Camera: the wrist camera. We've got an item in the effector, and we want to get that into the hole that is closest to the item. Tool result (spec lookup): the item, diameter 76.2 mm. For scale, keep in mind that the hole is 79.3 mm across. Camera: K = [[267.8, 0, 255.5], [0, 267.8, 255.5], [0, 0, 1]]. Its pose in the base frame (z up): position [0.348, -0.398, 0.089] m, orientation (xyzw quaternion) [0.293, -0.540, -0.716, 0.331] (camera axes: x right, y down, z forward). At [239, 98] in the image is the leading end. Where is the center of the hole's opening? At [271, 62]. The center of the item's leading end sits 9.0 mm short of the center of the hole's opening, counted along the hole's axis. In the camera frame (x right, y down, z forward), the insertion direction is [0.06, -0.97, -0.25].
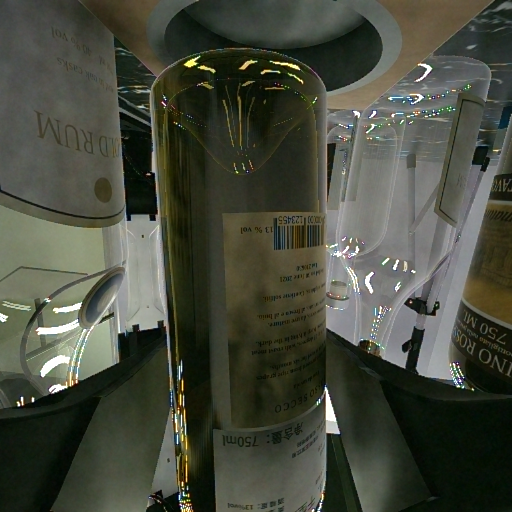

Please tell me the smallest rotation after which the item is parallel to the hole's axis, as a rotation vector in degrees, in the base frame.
[-9, -3, 0]
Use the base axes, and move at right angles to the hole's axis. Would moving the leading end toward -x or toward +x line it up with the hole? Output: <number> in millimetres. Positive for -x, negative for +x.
-3.6
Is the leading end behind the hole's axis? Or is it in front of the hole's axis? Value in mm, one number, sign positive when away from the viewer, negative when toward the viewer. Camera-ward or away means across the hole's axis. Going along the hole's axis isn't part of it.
+14.9
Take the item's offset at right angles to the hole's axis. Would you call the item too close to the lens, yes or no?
No
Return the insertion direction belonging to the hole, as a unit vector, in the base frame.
[0.00, 0.00, -1.00]
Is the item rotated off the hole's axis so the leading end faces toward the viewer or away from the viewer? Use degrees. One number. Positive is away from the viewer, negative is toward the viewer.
+8
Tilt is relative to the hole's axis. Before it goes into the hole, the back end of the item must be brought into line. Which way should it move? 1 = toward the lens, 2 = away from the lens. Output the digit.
2
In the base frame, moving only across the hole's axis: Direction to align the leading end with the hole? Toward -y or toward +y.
-y
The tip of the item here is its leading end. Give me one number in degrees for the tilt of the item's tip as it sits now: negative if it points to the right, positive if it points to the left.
+5°
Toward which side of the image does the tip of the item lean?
Left
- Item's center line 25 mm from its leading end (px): [241, 155]
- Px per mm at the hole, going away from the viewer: 1.2
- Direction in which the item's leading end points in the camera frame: [-0.03, -0.99, -0.11]
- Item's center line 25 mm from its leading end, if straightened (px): [237, 156]
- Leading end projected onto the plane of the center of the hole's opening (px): [240, 75]
